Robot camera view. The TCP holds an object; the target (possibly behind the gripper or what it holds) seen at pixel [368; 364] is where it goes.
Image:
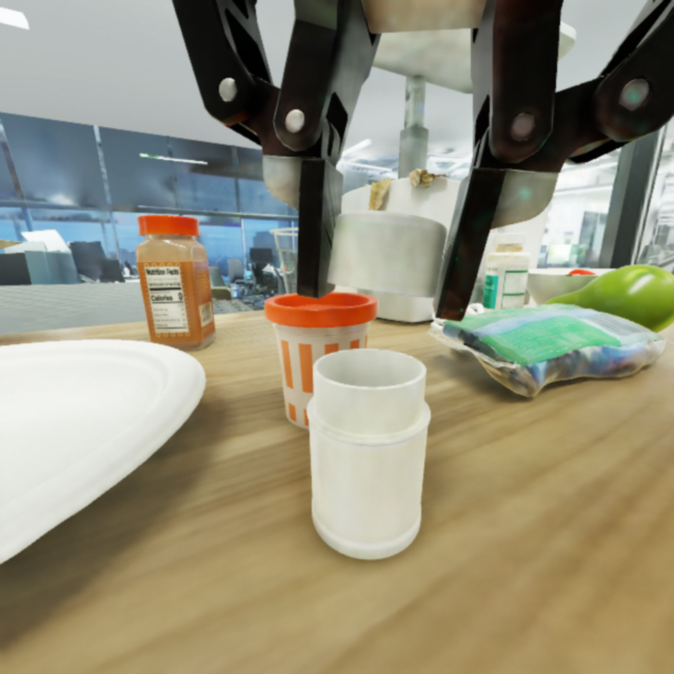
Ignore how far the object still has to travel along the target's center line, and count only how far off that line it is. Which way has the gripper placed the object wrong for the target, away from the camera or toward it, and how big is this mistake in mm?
Away from the camera, 18 mm.
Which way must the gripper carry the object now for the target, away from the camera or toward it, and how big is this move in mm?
Toward the camera, 18 mm.
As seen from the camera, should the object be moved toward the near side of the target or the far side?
near
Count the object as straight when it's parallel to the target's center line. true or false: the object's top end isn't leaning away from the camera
false
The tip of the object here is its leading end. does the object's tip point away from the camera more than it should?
no
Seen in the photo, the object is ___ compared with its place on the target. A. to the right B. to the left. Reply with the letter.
A
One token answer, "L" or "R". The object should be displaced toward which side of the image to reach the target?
L
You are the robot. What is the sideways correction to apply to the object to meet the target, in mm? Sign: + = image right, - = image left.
-3 mm
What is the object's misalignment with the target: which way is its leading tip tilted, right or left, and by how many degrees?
Left, 8 degrees
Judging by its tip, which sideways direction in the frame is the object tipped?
Left
